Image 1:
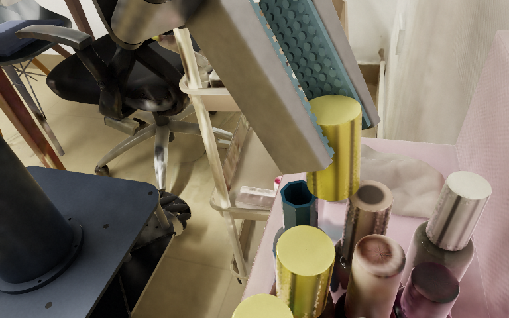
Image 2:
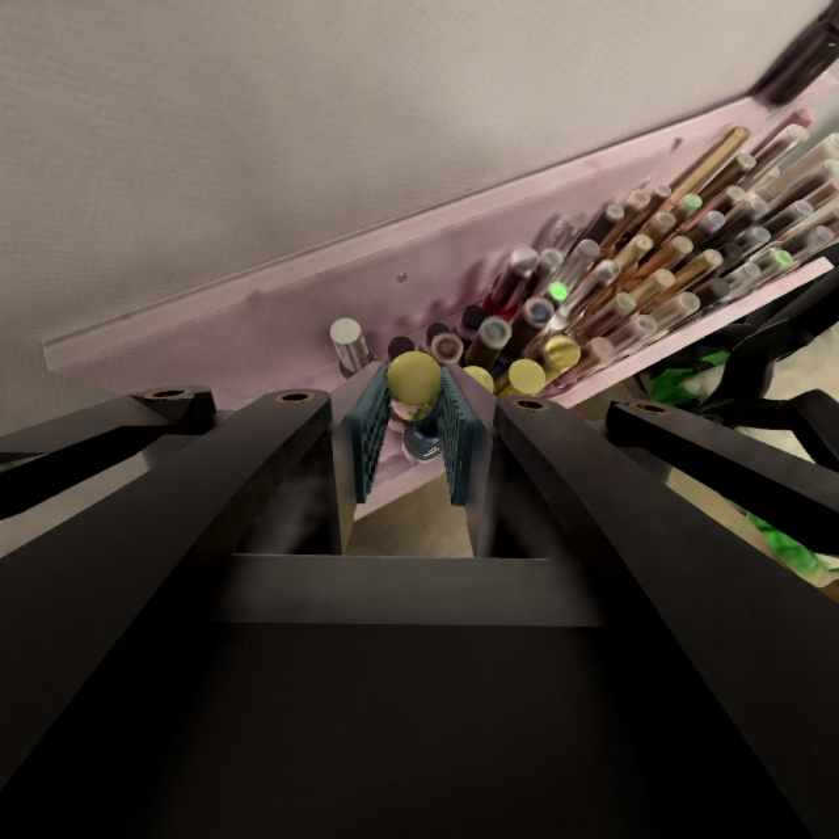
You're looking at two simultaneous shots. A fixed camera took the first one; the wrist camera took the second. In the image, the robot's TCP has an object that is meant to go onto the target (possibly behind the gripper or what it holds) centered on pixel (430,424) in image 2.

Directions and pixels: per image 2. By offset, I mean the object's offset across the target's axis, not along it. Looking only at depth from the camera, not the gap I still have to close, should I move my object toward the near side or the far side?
Toward the near side.
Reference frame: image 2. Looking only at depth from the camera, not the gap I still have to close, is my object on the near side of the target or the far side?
It's on the far side.
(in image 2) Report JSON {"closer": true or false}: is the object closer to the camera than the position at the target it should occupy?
{"closer": false}
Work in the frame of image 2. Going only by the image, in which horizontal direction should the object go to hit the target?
Rightward
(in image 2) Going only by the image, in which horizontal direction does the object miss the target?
Leftward
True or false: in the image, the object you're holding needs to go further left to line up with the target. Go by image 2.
False
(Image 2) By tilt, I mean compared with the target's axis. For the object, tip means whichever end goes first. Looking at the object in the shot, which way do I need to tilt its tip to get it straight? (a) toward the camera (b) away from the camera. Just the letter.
a
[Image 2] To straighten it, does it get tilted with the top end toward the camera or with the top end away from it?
Top away
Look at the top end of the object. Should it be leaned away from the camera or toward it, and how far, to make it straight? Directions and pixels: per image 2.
Away from the camera, 5 degrees
